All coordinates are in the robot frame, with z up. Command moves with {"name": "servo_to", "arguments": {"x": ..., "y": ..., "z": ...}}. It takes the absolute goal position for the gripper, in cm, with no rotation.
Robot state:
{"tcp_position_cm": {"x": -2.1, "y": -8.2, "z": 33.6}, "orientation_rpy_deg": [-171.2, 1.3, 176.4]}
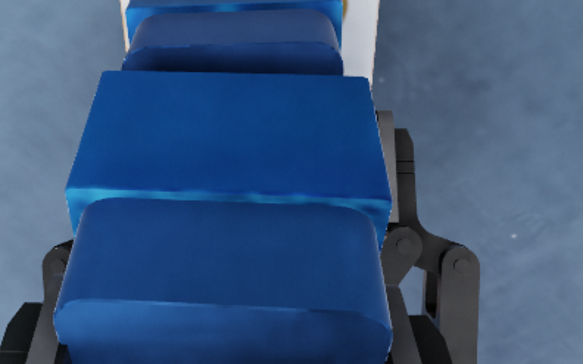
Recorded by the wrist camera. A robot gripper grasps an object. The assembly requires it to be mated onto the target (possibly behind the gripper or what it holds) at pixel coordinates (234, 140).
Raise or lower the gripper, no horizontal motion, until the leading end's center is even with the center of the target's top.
{"name": "servo_to", "arguments": {"x": -2.1, "y": -8.2, "z": 32.6}}

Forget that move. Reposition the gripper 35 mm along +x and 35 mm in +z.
{"name": "servo_to", "arguments": {"x": 1.4, "y": -8.2, "z": 37.1}}
